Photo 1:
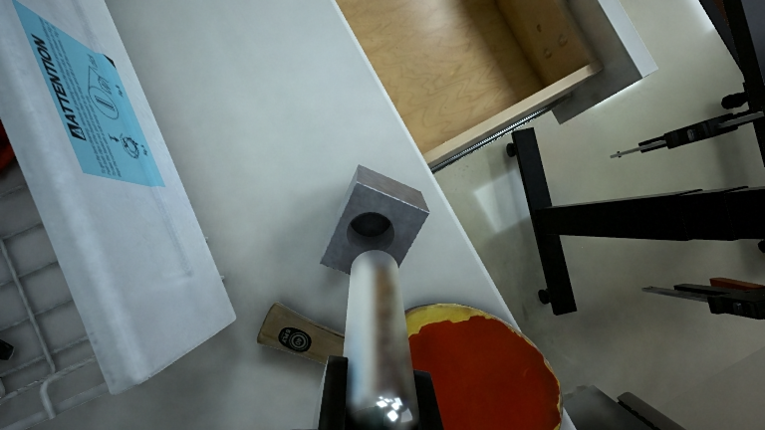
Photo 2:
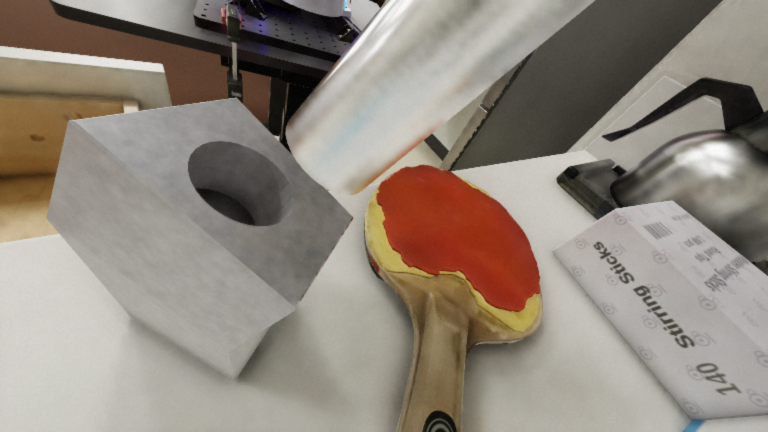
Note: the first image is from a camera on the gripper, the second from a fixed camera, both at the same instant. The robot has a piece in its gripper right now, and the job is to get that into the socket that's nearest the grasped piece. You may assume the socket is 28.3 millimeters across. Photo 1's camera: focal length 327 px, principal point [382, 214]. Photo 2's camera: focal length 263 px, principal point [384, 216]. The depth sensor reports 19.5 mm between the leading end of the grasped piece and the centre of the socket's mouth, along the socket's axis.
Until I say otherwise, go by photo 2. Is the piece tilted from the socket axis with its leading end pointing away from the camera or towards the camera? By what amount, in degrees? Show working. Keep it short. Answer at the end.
If it were straight, the piece would be seen about 61° from end-on
It's seen about 61° from end-on
Its back end leans 61 - 61 = 0°
Answer: 0°
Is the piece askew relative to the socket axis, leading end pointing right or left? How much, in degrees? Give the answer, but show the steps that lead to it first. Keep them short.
Leading end at [325, 158]
30 mm back along its center line: [409, 76]
If it were straight, that would be at [408, 75]
The difference has a component of 1.3 px right
At about 4.72 px/mm, that's 1.3 / 4.72 = 0.3 mm
Its back end leans asin(0.3 / 30) = 1° that way, so its leading end points left
Answer: left, 1°
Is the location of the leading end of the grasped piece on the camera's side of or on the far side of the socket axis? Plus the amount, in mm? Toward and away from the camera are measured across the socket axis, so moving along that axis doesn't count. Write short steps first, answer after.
Photo 2: leading end at [325, 158], socket at [248, 182]
Photo 1: leading end at [374, 269], socket at [370, 234]
Let g be the gap along the axis, d the offset away from photo 2's camera, and s the offset to the right in photo 2
s ≈ 10.7 mm
In photo 2 it looks 17.1 mm out along the axis: 0.73 g + 0.68 d - 0.06 s = 17.1
In photo 1 it looks 2.0 mm across the axis (right is positive): 0.96 d - 0.27 s = 2.0
Solving: g = 19.6 mm, d = 5.1 mm
Answer: far side, 5.1 mm
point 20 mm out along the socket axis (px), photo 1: [370, 250]
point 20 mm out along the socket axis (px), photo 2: [287, 134]
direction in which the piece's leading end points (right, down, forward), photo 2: [-0.72, 0.51, 0.46]
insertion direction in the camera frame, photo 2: [-0.72, 0.52, 0.47]
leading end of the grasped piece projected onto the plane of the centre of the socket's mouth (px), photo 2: [287, 197]
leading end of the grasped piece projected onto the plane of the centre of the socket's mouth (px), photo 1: [374, 251]
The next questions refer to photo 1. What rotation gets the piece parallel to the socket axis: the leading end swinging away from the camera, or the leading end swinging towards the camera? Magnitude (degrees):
away, 1°
